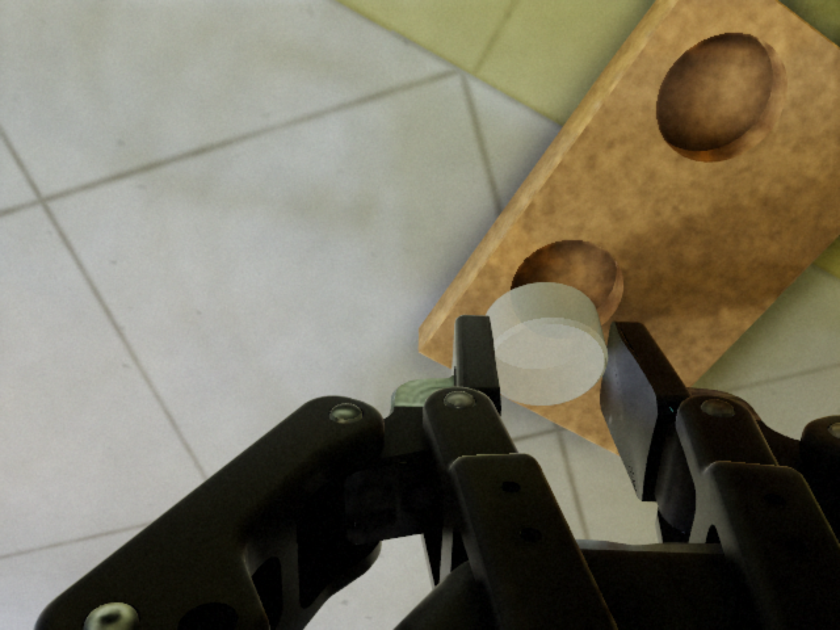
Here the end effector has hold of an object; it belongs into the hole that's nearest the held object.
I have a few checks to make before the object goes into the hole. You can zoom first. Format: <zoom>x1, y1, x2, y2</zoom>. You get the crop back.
<zoom>390, 170, 680, 460</zoom>
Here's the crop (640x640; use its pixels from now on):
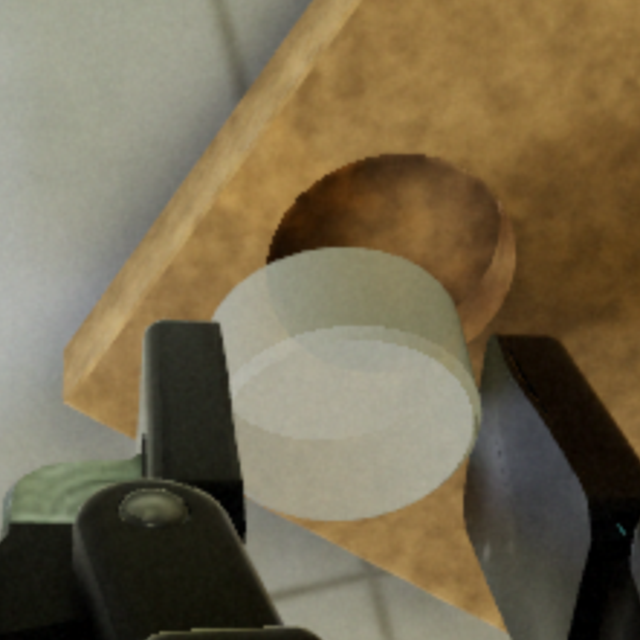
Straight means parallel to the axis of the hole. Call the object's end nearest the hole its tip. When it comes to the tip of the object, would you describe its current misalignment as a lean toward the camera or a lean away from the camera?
Toward
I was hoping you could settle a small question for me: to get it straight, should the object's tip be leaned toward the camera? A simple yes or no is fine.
No
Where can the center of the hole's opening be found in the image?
(390, 267)
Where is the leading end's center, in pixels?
(331, 348)
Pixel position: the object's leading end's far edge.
(360, 435)
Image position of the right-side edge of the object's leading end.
(459, 317)
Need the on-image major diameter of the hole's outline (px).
253
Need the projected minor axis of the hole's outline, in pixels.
215
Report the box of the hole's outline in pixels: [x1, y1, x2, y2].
[266, 154, 515, 372]
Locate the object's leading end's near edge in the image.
(300, 252)
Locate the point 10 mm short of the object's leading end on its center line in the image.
(342, 414)
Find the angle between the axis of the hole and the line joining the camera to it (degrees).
30.2
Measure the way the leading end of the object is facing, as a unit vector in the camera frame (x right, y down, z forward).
[0.01, -0.65, 0.76]
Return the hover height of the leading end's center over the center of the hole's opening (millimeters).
13.2
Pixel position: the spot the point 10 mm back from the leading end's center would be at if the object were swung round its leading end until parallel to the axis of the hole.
(344, 400)
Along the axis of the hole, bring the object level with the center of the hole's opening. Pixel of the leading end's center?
(316, 287)
